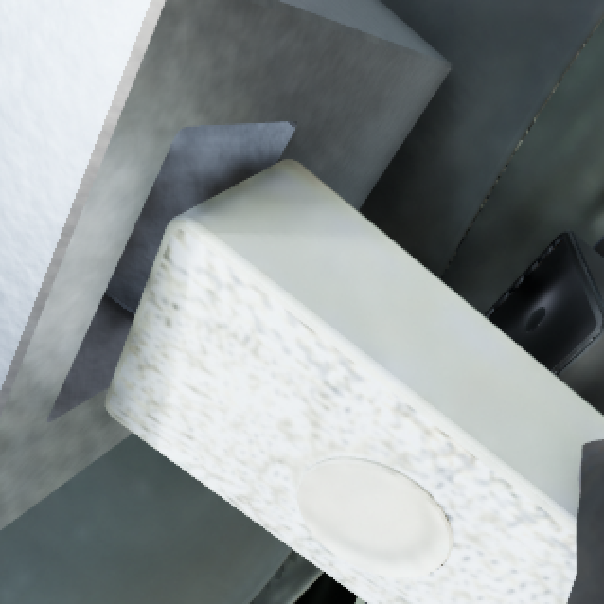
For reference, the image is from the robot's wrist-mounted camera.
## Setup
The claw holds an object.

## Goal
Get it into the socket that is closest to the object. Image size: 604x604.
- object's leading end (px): (189, 284)
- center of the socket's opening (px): (176, 268)
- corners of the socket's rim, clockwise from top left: (179, 126), (299, 121), (174, 347), (44, 425)
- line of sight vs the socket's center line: 71 degrees
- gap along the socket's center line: 1.4 mm
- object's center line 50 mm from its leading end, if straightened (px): (497, 516)
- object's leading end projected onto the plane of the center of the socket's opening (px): (179, 277)

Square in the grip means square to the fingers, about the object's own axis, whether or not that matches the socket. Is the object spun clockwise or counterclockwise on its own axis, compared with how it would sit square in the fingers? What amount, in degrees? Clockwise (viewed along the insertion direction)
counterclockwise, 1 degree

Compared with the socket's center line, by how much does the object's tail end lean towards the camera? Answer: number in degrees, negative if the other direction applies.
-1

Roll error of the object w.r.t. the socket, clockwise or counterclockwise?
counterclockwise

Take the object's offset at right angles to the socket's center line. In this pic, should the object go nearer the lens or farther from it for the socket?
Nearer

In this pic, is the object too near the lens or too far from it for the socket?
Too far
